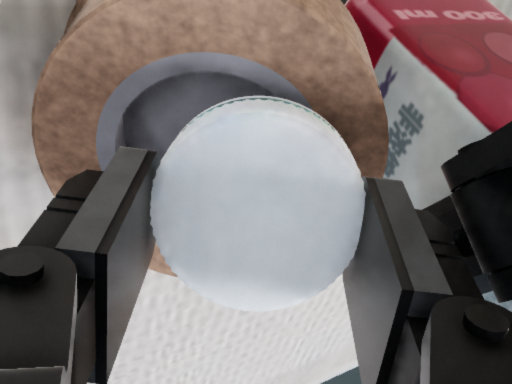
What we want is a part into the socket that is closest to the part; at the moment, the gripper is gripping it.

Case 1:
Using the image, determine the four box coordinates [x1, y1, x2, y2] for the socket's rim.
[115, 71, 304, 229]

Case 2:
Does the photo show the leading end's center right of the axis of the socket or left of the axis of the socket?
right

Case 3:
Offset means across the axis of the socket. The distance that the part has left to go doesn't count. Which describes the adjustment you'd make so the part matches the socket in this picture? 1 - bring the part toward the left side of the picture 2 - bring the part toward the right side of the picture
1

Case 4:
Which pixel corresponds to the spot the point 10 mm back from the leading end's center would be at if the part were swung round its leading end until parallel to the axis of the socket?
(258, 227)

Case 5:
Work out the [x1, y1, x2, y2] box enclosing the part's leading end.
[160, 95, 356, 283]

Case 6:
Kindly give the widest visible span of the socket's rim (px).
190

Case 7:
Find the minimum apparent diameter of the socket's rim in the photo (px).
157

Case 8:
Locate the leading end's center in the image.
(259, 194)

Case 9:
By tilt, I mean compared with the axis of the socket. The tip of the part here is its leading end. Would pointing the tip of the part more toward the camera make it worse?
No

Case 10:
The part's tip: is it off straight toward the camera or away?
Away, by 19°.

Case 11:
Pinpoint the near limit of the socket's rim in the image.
(215, 71)

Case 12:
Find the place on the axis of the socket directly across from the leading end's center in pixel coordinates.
(205, 192)

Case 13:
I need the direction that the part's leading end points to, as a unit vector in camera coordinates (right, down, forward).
[0.02, -0.30, 0.95]

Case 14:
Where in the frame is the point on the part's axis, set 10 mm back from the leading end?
(258, 211)

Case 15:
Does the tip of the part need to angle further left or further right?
Further left

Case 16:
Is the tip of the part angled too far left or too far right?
Too far right

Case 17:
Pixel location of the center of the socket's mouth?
(210, 158)

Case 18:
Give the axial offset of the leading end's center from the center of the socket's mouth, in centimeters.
1.20

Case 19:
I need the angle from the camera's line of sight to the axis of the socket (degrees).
34

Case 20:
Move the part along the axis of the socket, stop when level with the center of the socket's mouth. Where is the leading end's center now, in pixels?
(259, 159)

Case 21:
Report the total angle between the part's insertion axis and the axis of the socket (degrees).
19
